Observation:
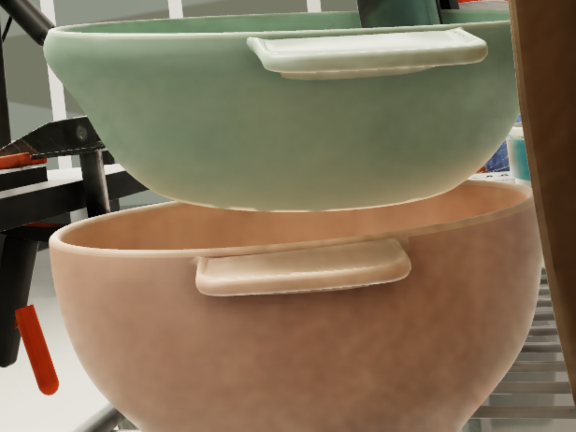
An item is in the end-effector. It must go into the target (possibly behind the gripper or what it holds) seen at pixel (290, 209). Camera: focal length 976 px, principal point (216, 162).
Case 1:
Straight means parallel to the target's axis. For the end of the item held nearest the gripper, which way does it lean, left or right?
right
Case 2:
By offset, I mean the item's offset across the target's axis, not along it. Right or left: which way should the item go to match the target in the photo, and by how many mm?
Left, 4 mm
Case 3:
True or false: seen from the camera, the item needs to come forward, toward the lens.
False
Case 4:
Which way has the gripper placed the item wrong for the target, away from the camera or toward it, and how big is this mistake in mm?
Toward the camera, 4 mm.
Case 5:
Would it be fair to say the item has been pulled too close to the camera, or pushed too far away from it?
pulled
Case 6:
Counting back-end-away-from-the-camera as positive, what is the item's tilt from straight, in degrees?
-6 degrees
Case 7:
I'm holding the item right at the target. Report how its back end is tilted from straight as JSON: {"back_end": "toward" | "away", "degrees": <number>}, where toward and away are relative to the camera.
{"back_end": "toward", "degrees": 6}
